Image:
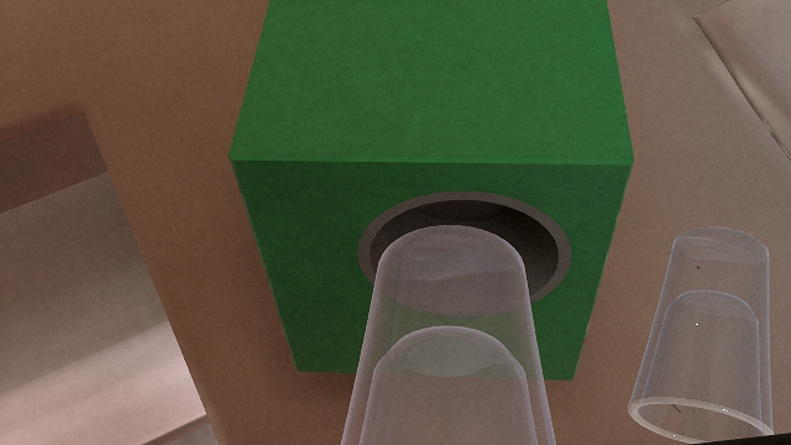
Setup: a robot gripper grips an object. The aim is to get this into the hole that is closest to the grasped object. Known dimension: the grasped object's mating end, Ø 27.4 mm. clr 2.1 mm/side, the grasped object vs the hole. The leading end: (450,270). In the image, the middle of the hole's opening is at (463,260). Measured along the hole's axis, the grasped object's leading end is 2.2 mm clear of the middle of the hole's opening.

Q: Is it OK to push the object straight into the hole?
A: No. Tilt the object's rear end 4° away from the viewer, pivoting on its leading end. Shift the object 2 mm to the right. Then slide it straight in.
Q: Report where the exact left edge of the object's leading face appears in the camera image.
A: (377,269)
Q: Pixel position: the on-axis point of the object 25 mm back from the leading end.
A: (448,404)
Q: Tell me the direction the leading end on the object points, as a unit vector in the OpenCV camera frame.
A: [0.06, -0.73, 0.68]
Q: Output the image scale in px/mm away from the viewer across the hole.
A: 3.5
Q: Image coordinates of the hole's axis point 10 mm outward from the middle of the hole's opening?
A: (462,311)
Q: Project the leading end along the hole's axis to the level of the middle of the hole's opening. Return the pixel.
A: (451,259)
